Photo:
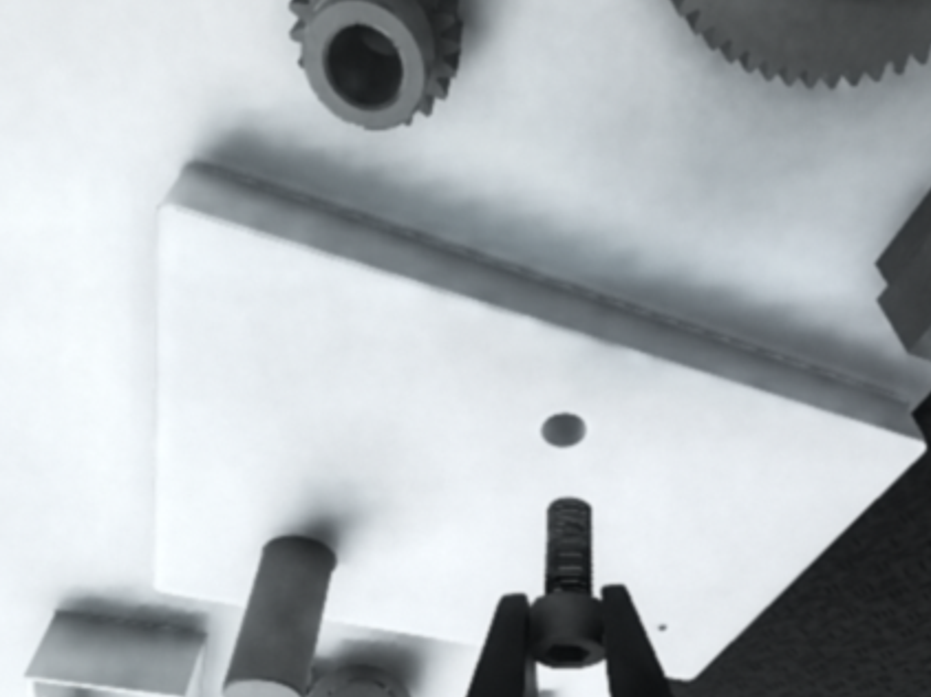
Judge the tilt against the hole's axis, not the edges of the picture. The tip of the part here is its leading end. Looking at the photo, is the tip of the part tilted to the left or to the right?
To the right.
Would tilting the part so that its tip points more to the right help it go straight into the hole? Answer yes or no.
no
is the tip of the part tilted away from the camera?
no
